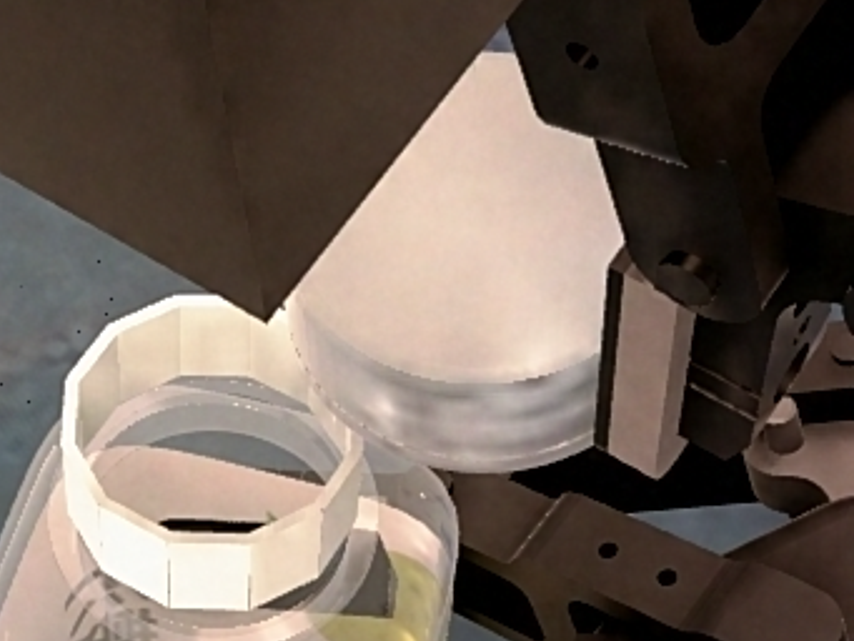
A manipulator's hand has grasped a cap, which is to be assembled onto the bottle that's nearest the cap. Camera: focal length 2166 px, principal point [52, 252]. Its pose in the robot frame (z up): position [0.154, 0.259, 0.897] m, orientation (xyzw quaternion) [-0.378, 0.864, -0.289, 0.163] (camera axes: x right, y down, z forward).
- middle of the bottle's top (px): [212, 414]
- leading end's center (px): [480, 300]
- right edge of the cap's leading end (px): [680, 305]
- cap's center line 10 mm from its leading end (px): [479, 251]
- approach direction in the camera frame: [0.06, 0.62, 0.78]
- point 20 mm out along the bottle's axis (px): [211, 308]
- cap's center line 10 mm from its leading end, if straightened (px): [489, 241]

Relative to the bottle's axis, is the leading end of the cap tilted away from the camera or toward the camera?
away

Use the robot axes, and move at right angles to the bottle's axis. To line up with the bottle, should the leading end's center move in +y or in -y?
+y

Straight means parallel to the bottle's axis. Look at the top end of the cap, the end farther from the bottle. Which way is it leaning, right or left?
Left

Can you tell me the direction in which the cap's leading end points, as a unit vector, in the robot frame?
[0.01, -0.16, -0.99]

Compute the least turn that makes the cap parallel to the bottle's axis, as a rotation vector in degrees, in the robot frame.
[9, 1, 0]
